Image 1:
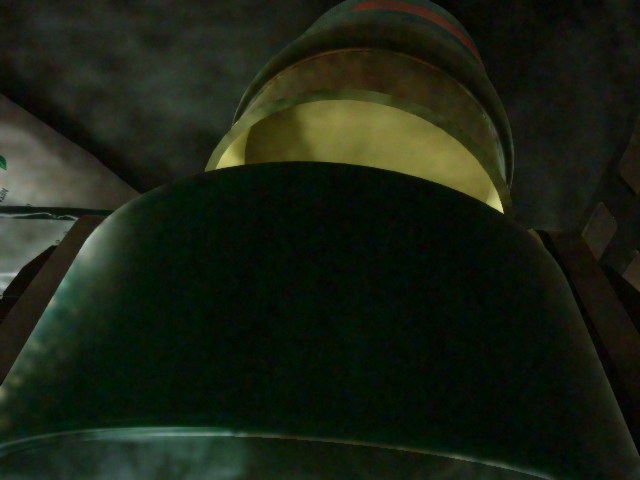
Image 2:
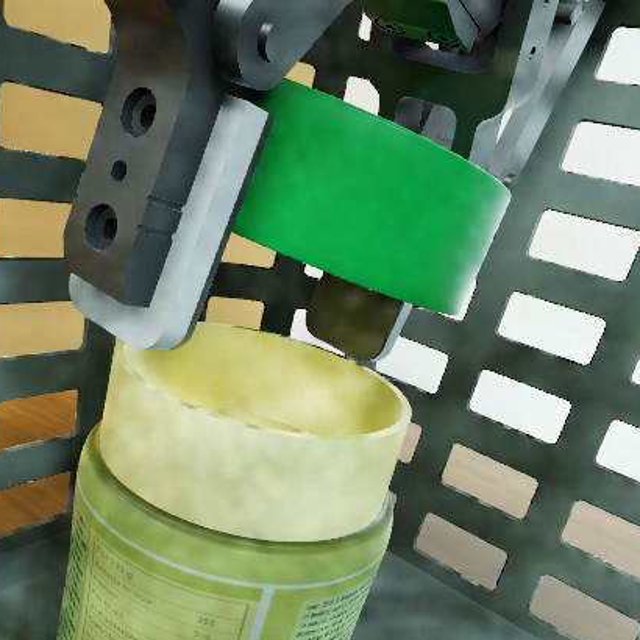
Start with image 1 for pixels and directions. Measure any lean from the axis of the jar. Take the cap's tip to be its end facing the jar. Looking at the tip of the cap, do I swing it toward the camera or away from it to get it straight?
Away

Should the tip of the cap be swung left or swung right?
It should be swung right.

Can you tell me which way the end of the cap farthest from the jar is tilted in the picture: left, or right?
Right
